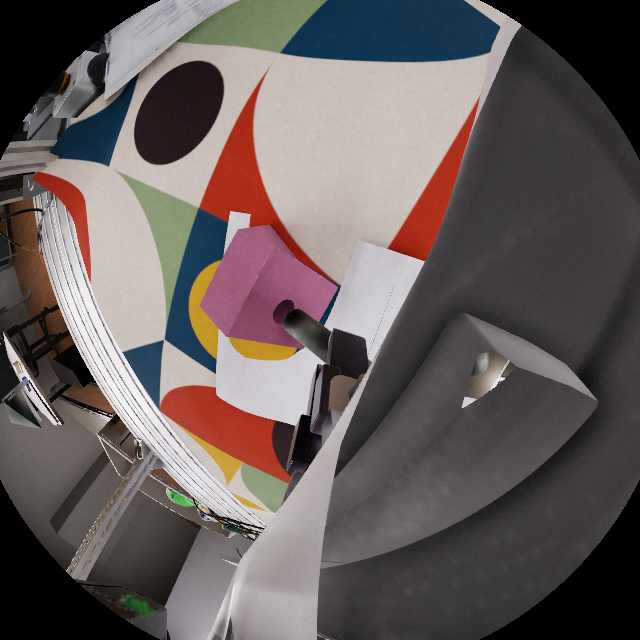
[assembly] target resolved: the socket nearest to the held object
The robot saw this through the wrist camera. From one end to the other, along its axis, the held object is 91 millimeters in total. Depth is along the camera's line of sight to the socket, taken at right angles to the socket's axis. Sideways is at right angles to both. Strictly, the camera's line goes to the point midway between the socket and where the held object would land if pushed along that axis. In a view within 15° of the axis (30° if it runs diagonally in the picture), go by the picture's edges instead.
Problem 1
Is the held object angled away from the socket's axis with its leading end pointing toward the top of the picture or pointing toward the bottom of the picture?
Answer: Up
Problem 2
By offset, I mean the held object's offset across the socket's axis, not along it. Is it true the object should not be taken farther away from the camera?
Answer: Yes
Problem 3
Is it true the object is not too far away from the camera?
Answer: No
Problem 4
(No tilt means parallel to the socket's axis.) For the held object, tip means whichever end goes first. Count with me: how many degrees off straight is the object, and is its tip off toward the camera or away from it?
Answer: 4 degrees, toward the camera.
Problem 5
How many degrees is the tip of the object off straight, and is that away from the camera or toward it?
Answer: 4°, toward the camera
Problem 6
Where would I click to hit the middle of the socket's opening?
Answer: (284, 311)
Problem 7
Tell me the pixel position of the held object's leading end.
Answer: (289, 316)
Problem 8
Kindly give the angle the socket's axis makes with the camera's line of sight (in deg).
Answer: 51°
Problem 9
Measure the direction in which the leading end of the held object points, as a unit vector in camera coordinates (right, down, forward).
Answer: [-0.71, -0.52, 0.47]
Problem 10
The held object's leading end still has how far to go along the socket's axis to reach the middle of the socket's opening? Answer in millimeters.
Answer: 4 mm
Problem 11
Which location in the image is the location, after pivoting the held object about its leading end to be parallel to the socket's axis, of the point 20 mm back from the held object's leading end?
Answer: (312, 333)
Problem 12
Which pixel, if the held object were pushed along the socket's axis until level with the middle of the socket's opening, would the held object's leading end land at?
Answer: (285, 313)
